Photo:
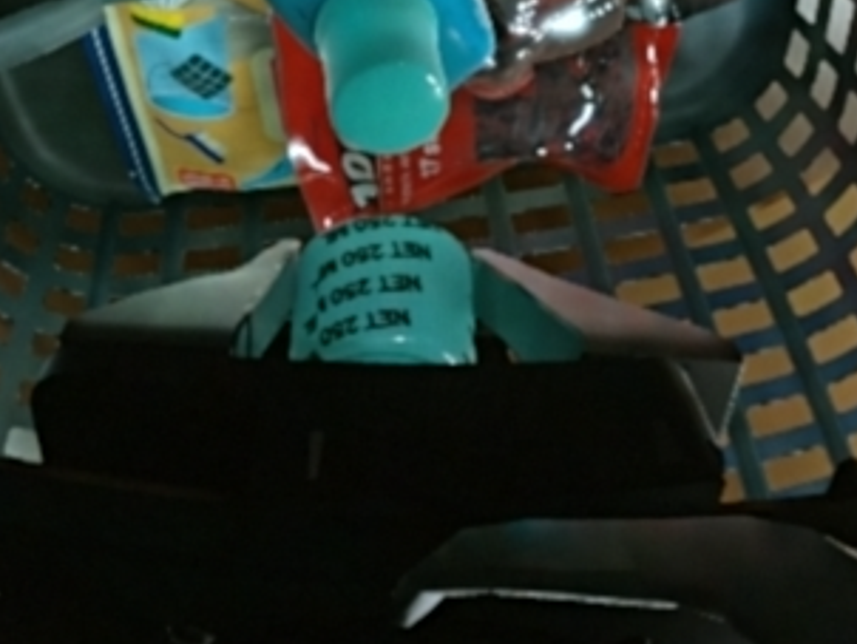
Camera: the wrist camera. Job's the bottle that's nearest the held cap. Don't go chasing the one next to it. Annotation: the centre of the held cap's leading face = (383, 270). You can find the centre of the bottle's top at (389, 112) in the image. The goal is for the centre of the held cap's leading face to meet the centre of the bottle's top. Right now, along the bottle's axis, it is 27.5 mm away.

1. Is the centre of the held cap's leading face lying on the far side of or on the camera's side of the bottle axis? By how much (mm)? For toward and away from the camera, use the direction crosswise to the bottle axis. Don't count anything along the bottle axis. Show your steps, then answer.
Leading end at (383, 270), bottle at (389, 112)
Gap along the axis ≈ 27.5 mm
Pushed straight on, it lands at (371, 172)
Its miss has a component of 56.9 px away from the camera
Scale that way ≈ 3.57 px/mm
Offset = 56.9 / 3.57 = 15.9 mm
Answer: 15.9 mm to the far side

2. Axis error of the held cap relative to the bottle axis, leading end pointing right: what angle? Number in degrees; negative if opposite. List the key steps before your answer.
Leading end at (383, 270)
20 mm back along its center line: (382, 355)
If it were straight, that would be at (393, 356)
The difference has a component of 10.5 px left
At about 5.71 px/mm, that's 10.5 / 5.71 = 1.8 mm
Its back end leans asin(1.8 / 20) = 5° that way, so its leading end points right
Answer: +5

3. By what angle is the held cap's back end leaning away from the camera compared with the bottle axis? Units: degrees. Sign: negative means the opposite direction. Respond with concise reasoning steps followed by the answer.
If it were straight, the held cap would be seen about 50° from end-on
It's seen about 50° from end-on
Its back end leans 50 - 50 = 0°
Answer: 0

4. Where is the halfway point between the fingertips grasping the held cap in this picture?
(382, 277)

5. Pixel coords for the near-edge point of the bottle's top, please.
(383, 64)

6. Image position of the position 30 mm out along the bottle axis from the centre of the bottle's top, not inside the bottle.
(406, 220)
